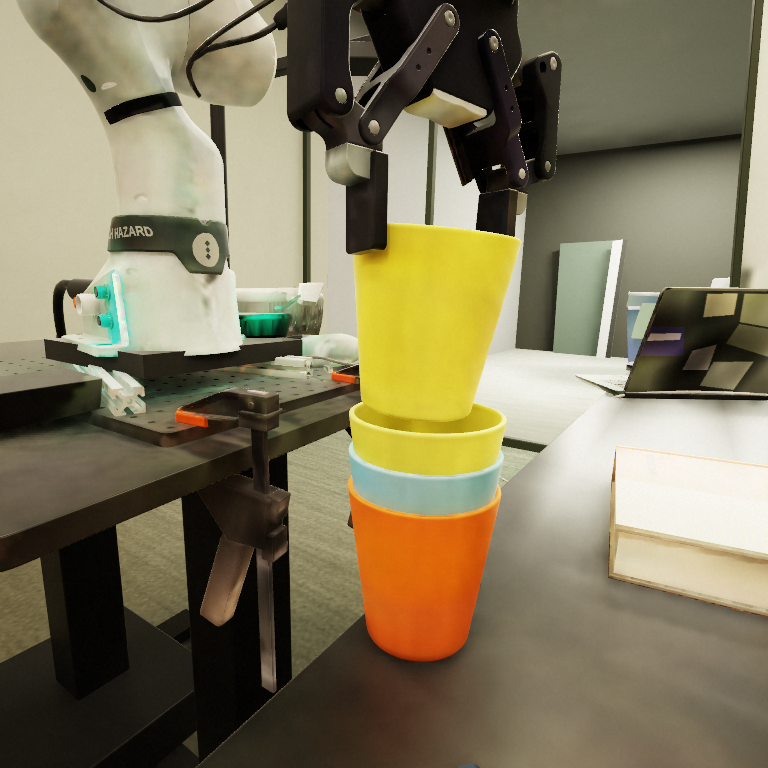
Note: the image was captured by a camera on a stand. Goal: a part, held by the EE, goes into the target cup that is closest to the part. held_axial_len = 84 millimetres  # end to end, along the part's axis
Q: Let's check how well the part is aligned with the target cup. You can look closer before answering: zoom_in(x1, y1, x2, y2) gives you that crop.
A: zoom_in(270, 160, 610, 500)
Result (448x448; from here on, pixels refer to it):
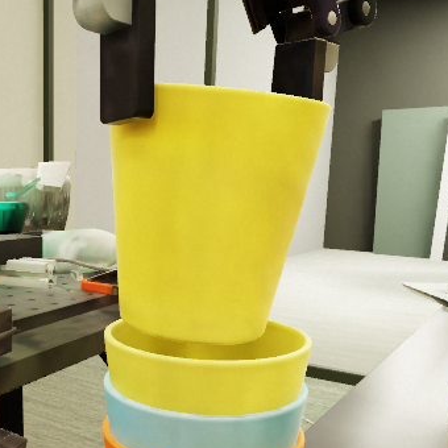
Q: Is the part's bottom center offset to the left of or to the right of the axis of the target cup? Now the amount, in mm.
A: left, 6.1 mm
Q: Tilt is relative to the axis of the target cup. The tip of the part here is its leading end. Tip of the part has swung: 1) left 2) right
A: 1
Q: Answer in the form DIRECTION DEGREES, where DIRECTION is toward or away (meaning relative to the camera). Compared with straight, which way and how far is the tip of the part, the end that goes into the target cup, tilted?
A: away 2
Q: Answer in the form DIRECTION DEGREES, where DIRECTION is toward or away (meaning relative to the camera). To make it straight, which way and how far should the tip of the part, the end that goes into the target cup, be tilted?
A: toward 2
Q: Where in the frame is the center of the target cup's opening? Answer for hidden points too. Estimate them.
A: [206, 332]
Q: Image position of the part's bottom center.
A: [191, 323]
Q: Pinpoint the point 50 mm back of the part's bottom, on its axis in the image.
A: [206, 193]
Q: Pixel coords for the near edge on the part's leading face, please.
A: [189, 345]
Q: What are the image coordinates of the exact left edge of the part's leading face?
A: [120, 315]
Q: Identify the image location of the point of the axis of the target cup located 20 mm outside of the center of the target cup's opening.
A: [209, 281]
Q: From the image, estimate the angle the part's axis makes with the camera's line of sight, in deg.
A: 75°
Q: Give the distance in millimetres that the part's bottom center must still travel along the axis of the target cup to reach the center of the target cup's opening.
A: 3.0 mm
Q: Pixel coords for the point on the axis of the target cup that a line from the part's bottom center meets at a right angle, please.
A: [207, 325]
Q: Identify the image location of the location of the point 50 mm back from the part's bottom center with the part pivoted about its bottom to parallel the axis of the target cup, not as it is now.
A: [196, 192]
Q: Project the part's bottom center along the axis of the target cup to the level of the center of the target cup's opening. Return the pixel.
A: [191, 331]
